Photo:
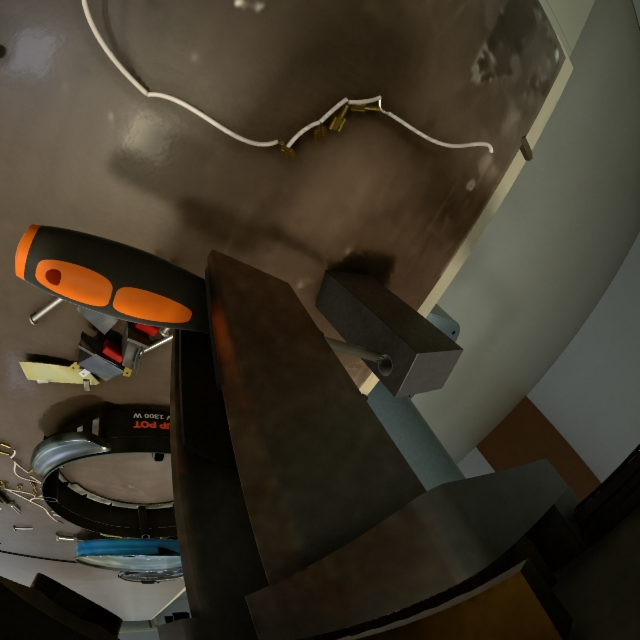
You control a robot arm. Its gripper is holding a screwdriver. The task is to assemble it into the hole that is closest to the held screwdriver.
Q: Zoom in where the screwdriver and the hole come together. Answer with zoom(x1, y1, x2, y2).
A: zoom(330, 310, 430, 410)
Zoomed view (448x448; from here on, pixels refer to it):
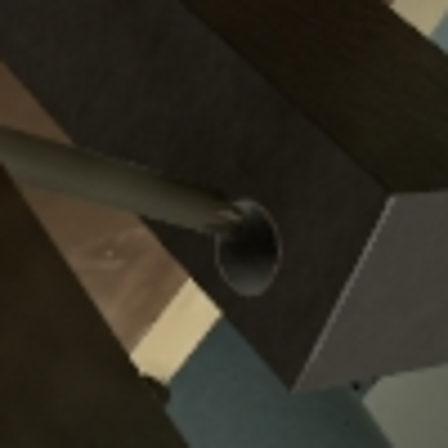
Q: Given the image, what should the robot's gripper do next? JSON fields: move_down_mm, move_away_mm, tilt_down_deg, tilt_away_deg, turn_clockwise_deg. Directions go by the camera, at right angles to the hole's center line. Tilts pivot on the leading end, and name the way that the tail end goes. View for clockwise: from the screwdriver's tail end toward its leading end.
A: {"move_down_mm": 3.4, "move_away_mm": 3.8, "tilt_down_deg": 11, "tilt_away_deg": 14, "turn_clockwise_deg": 0}
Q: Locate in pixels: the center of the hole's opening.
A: (246, 247)
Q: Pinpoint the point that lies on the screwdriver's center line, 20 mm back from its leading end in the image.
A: (129, 187)
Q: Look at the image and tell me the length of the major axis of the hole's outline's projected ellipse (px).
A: 89
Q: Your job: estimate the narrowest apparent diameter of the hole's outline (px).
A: 59
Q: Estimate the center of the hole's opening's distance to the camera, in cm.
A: 16.9 cm
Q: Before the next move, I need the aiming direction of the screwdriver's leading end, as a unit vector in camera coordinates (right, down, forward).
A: [0.71, 0.25, 0.65]
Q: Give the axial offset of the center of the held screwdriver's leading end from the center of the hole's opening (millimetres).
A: 4
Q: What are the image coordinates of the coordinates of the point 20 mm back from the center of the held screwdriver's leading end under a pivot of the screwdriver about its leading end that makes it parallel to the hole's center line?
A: (98, 229)
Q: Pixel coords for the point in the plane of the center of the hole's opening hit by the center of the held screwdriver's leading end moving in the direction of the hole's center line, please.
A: (266, 216)
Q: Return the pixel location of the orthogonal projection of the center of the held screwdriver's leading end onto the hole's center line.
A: (220, 250)
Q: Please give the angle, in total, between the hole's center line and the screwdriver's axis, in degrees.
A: 18
